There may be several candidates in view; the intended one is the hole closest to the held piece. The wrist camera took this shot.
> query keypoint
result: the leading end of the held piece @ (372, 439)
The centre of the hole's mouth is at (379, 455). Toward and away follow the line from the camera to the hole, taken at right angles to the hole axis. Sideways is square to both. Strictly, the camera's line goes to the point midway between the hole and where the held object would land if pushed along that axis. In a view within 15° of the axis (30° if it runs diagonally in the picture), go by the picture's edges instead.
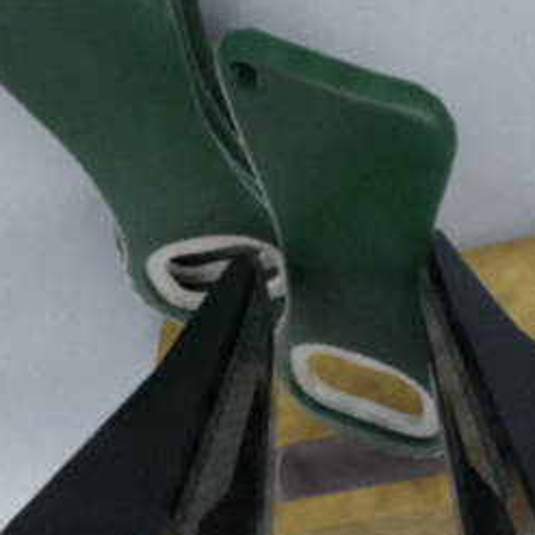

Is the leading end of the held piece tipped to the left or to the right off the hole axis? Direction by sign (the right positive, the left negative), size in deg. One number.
-11
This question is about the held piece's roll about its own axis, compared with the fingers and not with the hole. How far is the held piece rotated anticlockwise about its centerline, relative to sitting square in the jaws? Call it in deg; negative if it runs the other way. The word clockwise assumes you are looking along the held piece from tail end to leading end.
-25
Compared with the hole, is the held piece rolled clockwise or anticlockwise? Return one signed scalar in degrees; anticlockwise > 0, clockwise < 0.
-25
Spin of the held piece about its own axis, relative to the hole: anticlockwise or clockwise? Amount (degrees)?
Clockwise, 25 deg
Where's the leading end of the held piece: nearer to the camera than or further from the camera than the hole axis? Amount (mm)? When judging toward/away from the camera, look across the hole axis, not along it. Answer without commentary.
Further, 0.6 mm
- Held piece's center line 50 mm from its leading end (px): (354, 309)
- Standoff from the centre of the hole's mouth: 8.1 mm
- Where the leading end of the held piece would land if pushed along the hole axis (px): (379, 452)
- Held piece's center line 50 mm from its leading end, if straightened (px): (310, 334)
